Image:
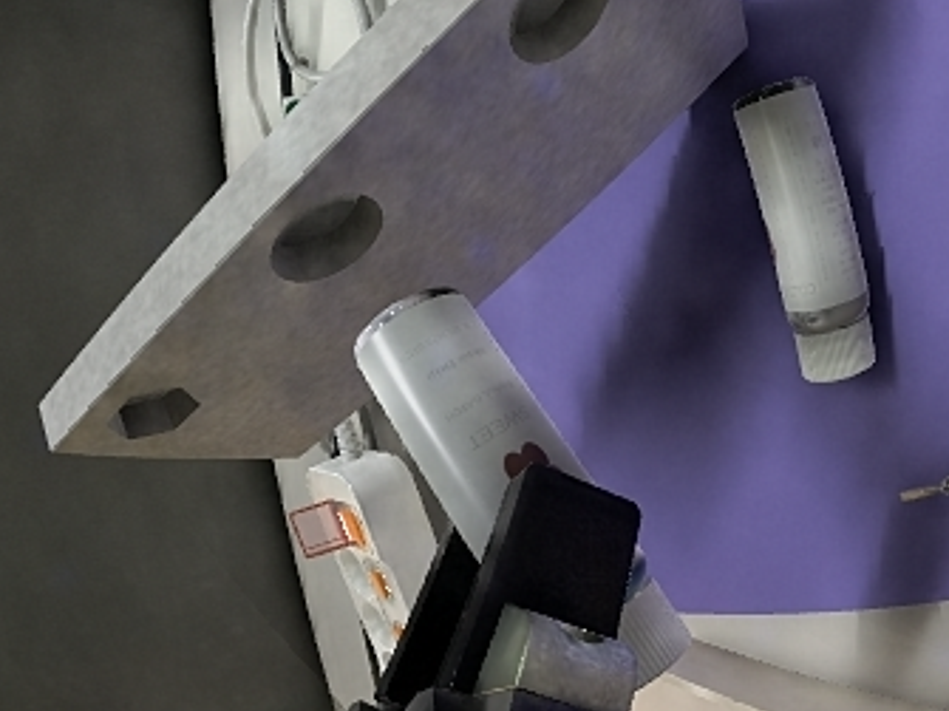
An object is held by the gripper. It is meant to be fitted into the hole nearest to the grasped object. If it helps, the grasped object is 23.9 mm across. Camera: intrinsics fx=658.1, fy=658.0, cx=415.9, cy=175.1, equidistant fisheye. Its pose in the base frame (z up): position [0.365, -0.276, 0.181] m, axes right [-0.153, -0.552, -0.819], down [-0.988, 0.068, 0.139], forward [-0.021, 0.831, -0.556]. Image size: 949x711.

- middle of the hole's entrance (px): x=328, y=240
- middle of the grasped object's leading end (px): x=405, y=321
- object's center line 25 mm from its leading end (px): x=475, y=430
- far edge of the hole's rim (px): x=345, y=268
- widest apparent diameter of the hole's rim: 124 px
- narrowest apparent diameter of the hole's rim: 71 px
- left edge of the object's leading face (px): x=353, y=352
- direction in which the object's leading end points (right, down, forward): [-0.50, -0.70, 0.51]
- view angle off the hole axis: 56 deg
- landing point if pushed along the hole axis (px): x=354, y=240
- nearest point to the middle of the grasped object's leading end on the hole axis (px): x=378, y=324

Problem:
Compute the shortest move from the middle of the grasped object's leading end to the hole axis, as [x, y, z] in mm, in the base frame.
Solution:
[1.2, -1.2, 6.5]

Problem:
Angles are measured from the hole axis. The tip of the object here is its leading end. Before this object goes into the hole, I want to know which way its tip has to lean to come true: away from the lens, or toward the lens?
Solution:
Away from the lens

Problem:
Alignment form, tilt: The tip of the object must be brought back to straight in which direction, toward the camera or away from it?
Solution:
The tip must be brought back 4° away from the camera.

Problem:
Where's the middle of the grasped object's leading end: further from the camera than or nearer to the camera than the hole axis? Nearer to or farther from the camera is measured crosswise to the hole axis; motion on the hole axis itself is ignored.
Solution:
further

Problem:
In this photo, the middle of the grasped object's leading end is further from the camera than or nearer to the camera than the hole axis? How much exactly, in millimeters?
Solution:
5 mm further

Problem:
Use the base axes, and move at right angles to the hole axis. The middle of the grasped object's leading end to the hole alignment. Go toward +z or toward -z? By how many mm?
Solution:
6 mm +z

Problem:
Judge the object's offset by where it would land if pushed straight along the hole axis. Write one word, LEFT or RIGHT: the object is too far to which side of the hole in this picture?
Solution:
RIGHT

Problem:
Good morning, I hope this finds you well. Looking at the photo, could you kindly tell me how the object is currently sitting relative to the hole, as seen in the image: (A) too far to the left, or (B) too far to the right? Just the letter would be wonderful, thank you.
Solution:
B

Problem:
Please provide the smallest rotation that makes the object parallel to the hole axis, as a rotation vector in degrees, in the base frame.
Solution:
[-1, 1, 4]
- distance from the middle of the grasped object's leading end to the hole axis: 7 mm
